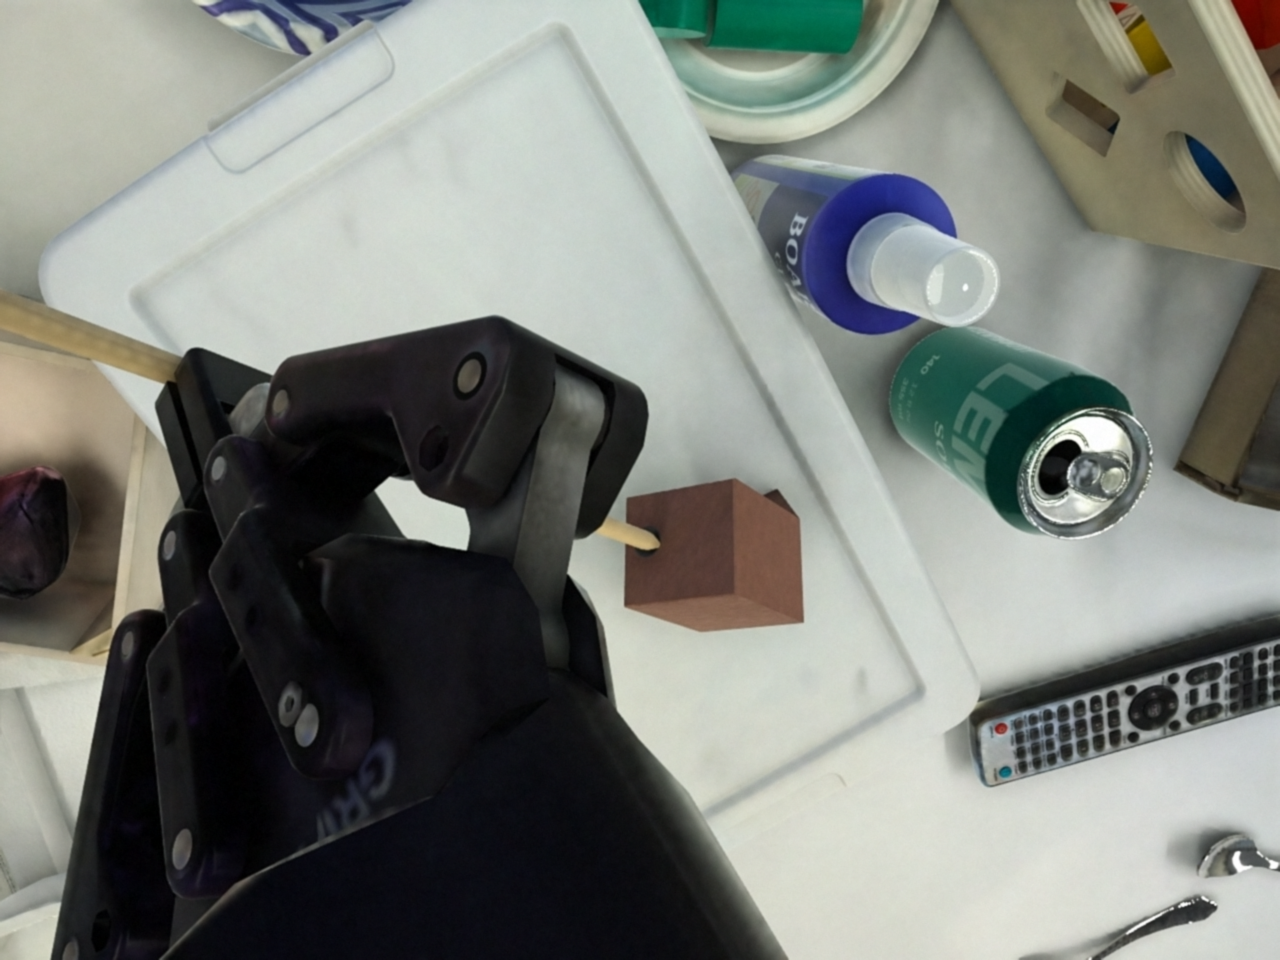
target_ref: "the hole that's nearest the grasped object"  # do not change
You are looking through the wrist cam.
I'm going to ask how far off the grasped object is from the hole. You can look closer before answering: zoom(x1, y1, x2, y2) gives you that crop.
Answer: zoom(590, 490, 720, 620)
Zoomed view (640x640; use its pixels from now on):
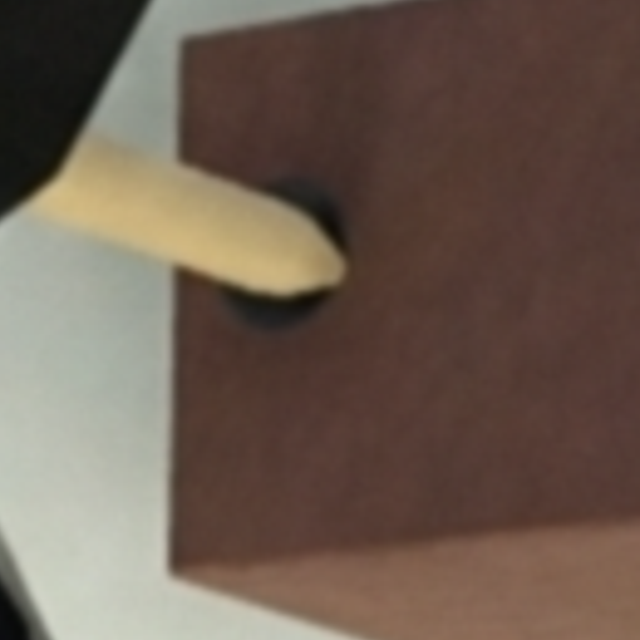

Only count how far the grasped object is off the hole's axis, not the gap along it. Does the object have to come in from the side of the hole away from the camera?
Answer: No

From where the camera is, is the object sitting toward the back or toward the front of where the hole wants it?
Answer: front

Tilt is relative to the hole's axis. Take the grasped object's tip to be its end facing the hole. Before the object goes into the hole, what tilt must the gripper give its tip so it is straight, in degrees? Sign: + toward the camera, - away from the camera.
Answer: -9°

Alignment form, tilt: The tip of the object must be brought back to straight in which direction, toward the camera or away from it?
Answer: The tip must be brought back 9° away from the camera.

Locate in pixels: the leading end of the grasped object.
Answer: [333, 269]

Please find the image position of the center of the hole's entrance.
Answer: [281, 254]

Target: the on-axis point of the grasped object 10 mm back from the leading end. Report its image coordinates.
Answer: [225, 230]

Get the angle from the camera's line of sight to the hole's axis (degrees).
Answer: 35

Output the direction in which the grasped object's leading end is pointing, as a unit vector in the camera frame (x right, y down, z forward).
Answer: [0.67, 0.28, 0.69]

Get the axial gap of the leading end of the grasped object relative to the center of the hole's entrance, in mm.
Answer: 1

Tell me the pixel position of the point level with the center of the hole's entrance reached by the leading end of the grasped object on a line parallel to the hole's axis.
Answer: [344, 274]
